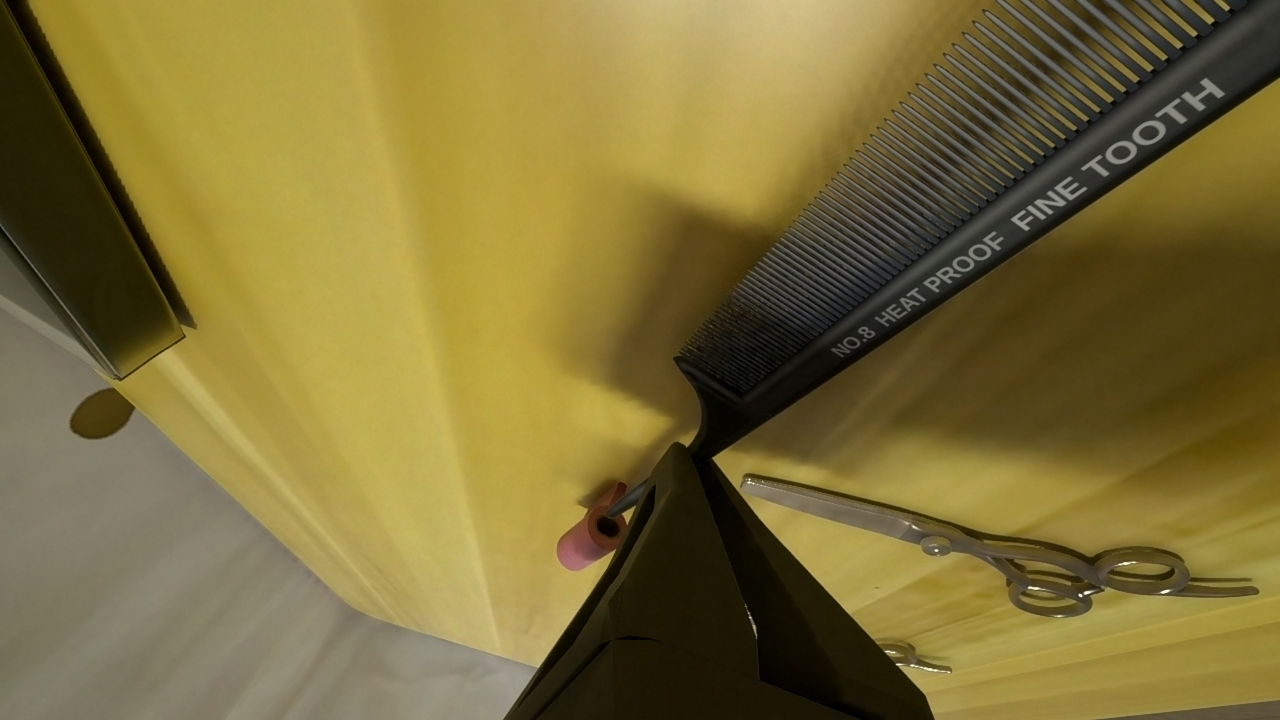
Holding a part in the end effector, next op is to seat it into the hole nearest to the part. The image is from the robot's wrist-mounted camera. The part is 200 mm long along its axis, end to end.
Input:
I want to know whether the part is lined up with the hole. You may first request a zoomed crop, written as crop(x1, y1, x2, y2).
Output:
crop(570, 460, 670, 560)
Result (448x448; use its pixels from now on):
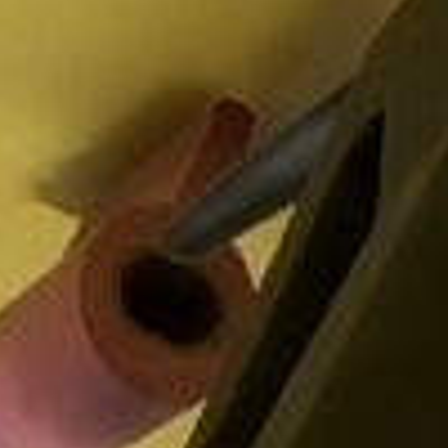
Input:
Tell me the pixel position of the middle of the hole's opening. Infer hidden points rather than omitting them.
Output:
(170, 300)
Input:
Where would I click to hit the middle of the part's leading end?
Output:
(177, 247)
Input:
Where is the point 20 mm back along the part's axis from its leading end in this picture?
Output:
(267, 187)
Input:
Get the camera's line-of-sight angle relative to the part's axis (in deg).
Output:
26°
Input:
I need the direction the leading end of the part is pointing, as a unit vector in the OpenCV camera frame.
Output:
[-0.42, 0.50, 0.76]
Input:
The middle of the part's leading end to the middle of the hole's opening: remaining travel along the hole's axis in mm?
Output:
5.8 mm
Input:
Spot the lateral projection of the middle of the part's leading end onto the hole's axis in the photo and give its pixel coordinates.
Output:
(197, 281)
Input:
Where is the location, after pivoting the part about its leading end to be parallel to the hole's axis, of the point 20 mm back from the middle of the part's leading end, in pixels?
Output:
(278, 172)
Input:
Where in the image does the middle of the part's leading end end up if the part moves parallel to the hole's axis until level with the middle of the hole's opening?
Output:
(151, 267)
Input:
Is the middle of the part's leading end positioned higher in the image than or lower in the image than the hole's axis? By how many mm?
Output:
higher, 2.7 mm
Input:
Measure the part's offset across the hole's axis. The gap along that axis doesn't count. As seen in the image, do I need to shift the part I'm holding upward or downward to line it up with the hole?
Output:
downward
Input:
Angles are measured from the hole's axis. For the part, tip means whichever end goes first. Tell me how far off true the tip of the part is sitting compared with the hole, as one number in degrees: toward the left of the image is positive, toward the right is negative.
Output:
-3°
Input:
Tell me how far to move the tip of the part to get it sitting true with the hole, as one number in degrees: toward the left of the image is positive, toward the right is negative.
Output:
3°
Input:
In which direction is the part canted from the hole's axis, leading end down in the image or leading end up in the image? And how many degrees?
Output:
up, 4°
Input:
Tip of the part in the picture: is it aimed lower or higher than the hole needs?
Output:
higher
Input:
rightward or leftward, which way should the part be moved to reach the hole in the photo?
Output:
rightward
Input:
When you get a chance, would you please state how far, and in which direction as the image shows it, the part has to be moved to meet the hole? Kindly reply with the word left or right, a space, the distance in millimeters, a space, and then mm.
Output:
right 2.0 mm
